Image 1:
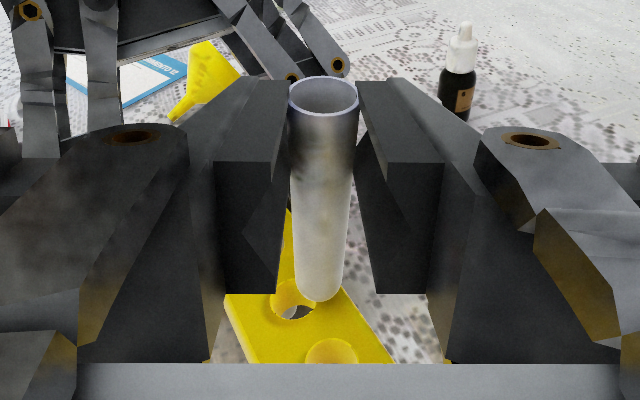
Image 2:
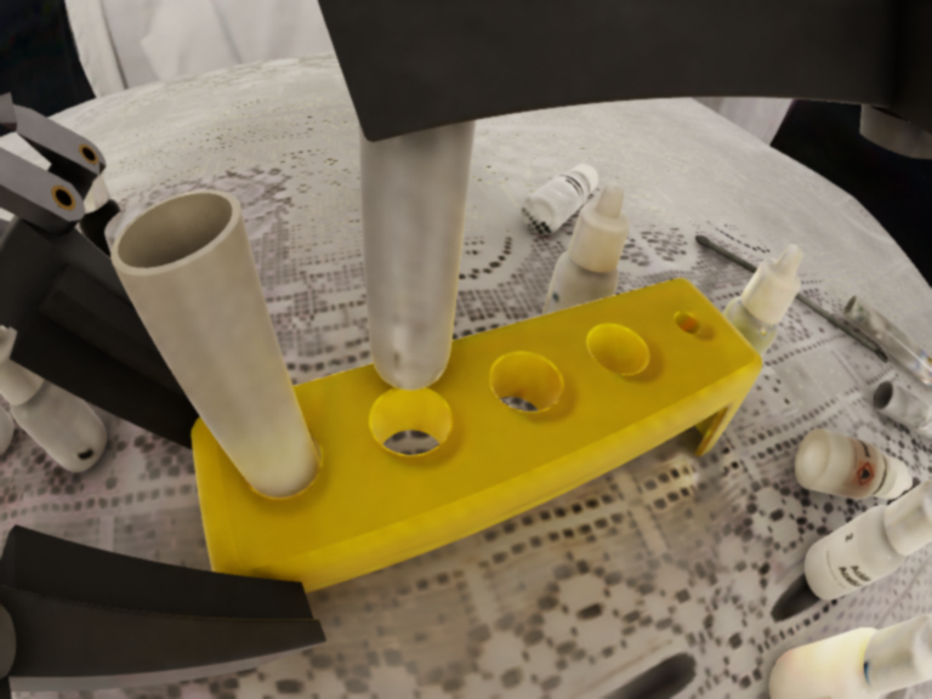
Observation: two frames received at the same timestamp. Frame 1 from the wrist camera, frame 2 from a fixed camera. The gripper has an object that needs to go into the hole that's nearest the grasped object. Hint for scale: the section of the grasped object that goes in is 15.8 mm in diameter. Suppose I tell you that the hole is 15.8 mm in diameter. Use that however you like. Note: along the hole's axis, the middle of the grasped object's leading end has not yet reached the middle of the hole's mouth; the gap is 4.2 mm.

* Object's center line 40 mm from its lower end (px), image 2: (414, 187)
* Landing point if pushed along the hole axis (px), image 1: (319, 294)
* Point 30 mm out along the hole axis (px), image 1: (282, 244)
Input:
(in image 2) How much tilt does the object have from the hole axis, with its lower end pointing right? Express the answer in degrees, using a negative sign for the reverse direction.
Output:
-0.5
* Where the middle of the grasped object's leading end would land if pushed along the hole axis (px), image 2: (410, 382)
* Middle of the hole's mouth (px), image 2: (410, 418)
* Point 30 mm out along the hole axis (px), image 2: (410, 311)
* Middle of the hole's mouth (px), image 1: (293, 298)
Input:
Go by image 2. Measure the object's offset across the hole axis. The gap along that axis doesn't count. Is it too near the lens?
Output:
No
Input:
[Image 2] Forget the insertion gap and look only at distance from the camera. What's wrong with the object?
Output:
Too far from the camera.
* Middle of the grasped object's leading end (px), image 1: (318, 287)
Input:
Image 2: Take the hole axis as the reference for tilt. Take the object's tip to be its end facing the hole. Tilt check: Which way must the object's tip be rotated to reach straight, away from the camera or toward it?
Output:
The tip must be rotated 5.3° away from the camera.
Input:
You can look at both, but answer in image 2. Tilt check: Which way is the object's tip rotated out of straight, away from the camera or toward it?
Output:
The tip is rotated 5.3° toward the camera.
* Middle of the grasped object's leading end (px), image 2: (410, 370)
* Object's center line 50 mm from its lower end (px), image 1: (321, 180)
